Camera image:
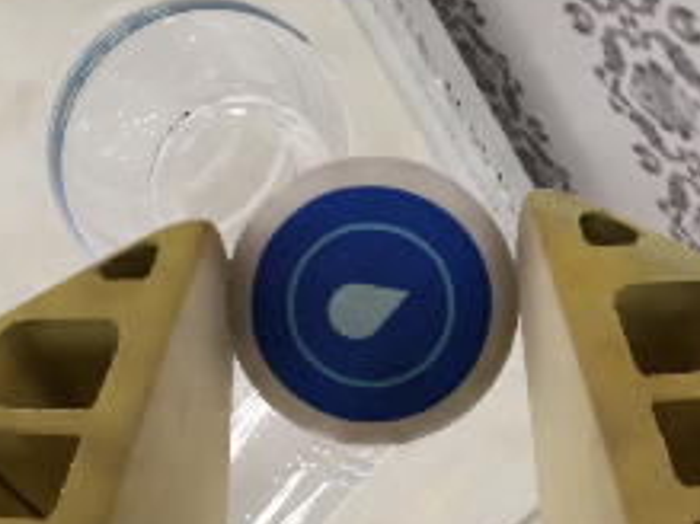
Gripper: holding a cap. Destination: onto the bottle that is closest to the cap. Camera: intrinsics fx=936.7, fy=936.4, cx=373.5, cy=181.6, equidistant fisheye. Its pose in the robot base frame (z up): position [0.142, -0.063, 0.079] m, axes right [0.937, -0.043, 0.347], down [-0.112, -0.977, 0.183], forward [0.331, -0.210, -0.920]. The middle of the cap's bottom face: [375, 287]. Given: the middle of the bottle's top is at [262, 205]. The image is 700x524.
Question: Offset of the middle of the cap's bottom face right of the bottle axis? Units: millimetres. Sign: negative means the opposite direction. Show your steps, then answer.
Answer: Leading end at [375, 287], bottle at [262, 205]
Gap along the axis ≈ 36.6 mm
Pushed straight on, it lands at [291, 218]
Its miss has a component of 28.4 px right
Scale that way ≈ 6.42 px/mm
Offset = 28.4 / 6.42 = 4.4 mm
=> 4.4
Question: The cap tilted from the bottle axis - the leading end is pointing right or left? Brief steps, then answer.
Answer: Leading end at [375, 287]
10 mm back along its center line: [372, 299]
If it were straight, that would be at [408, 313]
The difference has a component of 33.1 px left
At about 8.88 px/mm, that's 33.1 / 8.88 = 3.7 mm
Its tail end leans asin(3.7 / 10) = 22° that way, so its leading end points right
=> Right
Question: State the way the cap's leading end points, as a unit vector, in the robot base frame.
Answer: [0.36, -0.20, -0.91]
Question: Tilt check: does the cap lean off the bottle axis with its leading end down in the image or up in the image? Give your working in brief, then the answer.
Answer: Leading end at [375, 287]
10 mm back along its center line: [372, 299]
If it were straight, that would be at [408, 313]
The difference has a component of 16.1 px up in the image
At about 8.92 px/mm, that's 16.1 / 8.92 = 1.8 mm
Its tail end leans asin(1.8 / 10) = 10° that way, so its leading end points down in the image
=> Down
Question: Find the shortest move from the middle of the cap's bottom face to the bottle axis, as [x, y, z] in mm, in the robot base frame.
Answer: [-4.3, 2.4, 0.0]
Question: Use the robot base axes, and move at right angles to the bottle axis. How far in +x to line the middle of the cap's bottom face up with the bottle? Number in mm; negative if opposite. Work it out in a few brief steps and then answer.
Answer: Move right ≈ -4.4 mm, along [1.00, -0.05, 0.00]
Move down in the image ≈ -2.2 mm, along [-0.05, -1.00, 0.00]
x: -4.4 × 1.0 + -2.2 × -0.05 = -4.3 mm
=> -4.3
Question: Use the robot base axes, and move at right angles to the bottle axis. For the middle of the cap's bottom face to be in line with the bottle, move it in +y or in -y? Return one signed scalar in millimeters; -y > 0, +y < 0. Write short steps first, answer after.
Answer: Move right ≈ -4.4 mm, along [1.00, -0.05, 0.00]
Move down in the image ≈ -2.2 mm, along [-0.05, -1.00, 0.00]
y: -4.4 × -0.05 + -2.2 × -1.0 = 2.4 mm
=> -2.4
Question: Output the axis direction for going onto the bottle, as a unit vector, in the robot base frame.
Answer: [0.00, 0.00, -1.00]
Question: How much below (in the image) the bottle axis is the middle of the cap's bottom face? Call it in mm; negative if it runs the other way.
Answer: 2.2
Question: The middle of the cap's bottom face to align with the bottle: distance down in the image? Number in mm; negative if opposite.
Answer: -2.2
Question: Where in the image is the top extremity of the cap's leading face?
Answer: [376, 153]
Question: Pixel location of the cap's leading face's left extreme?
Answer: [244, 294]
